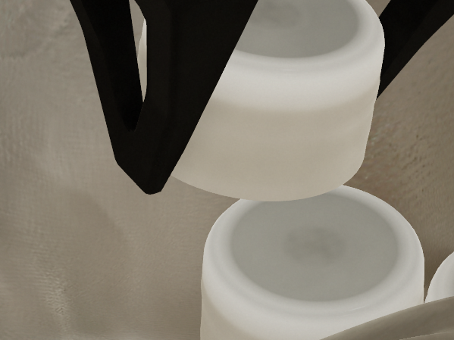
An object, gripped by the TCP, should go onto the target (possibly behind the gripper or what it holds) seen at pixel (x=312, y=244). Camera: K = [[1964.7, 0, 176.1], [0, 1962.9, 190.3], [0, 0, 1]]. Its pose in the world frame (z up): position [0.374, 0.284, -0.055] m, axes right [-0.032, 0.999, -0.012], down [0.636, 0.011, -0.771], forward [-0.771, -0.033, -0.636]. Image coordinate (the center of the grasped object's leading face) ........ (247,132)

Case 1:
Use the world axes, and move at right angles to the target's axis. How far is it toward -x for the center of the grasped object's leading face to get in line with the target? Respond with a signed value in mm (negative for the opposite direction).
0.6

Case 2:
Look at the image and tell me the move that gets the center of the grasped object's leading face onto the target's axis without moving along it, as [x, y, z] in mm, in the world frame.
[-0.6, 15.8, 0.0]

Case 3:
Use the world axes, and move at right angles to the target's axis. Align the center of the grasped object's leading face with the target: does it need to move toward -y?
no

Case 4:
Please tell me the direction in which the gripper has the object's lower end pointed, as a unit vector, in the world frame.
[0.09, -0.13, -0.99]

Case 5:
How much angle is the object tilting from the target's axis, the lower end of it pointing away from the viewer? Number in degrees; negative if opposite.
-5

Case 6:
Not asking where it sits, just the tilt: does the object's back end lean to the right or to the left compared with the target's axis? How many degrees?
right, 7°

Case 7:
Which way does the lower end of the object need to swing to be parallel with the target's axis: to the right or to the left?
right

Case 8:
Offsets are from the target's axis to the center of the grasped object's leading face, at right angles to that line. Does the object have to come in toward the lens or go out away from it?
out

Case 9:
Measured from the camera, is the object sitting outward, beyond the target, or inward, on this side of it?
Inward
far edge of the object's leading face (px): (249,71)
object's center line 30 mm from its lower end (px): (267,17)
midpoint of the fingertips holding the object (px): (236,147)
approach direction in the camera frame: [0.01, 0.77, 0.64]
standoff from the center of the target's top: 33.7 mm
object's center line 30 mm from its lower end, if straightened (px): (248,22)
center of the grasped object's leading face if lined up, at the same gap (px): (317,131)
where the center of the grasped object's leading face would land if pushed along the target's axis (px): (245,245)
